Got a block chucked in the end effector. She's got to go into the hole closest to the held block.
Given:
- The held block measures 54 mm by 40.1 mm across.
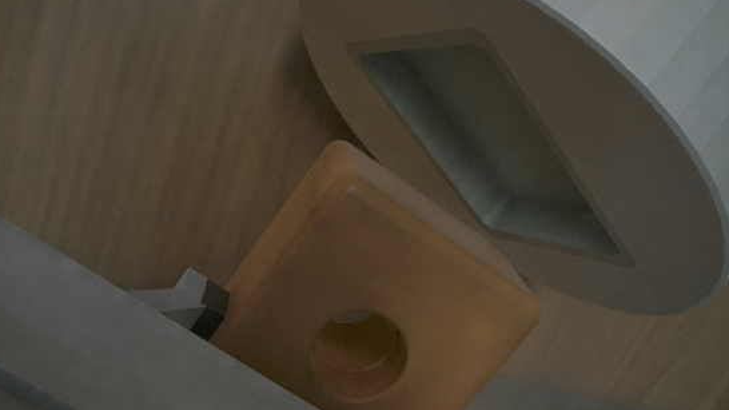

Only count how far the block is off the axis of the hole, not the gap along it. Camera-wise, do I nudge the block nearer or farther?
nearer
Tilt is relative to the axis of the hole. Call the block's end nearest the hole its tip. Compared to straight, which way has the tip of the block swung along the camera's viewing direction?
Toward the camera
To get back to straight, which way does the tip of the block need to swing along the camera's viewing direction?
Away from the camera
